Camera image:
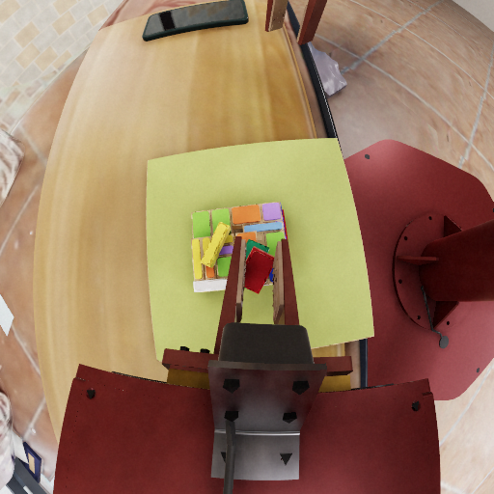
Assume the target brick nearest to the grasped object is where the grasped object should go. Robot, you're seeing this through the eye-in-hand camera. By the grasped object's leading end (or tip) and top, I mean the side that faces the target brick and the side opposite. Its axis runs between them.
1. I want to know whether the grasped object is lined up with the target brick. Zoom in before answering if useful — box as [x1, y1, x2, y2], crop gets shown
[210, 210, 320, 320]
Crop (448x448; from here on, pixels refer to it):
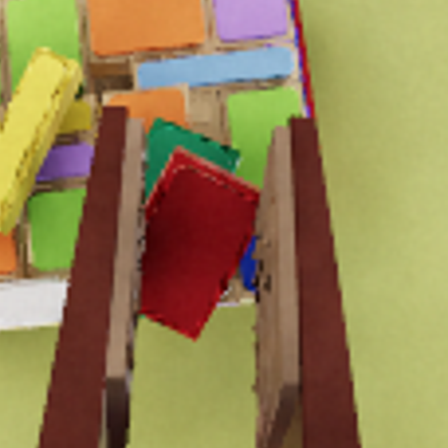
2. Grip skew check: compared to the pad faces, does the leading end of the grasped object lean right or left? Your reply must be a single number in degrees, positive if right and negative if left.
0.7
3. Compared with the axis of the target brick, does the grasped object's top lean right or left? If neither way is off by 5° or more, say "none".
none
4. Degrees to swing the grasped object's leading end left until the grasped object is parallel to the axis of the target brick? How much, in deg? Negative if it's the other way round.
-0.6
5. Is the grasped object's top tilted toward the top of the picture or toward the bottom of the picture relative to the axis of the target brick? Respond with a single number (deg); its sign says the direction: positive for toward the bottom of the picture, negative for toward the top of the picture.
15.4
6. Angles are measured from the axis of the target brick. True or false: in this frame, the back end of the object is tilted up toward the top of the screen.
False
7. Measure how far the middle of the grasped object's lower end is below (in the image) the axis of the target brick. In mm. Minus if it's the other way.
3.8
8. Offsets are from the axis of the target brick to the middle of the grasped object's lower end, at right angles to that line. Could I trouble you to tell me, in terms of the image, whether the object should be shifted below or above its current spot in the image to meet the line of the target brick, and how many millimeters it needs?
Above, 3.8 mm
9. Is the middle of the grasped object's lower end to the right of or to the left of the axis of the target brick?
right
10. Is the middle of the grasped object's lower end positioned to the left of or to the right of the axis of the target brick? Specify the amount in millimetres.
right, 4.4 mm
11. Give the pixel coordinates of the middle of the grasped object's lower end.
(186, 236)
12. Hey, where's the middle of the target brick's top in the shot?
(160, 218)
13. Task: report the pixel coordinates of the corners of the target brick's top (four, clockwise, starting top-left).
(158, 120), (234, 153), (162, 318), (84, 284)
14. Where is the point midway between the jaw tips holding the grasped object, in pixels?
(203, 173)
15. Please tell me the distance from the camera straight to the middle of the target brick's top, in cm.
17.2 cm
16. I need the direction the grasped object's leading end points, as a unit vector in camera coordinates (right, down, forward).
[0.03, -0.09, 1.00]
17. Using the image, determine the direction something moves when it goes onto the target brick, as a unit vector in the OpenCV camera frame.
[0.04, 0.18, 0.98]
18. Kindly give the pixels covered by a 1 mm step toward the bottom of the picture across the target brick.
6.0
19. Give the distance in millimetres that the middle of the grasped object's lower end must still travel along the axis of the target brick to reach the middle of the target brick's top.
Can't tell exactly when looking along the axis: probably 0 to 15 mm. A look from the side would help.
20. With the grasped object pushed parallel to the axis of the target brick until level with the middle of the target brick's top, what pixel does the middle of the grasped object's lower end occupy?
(186, 241)
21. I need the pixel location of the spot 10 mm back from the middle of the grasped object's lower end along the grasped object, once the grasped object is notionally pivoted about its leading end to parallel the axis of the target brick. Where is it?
(185, 229)
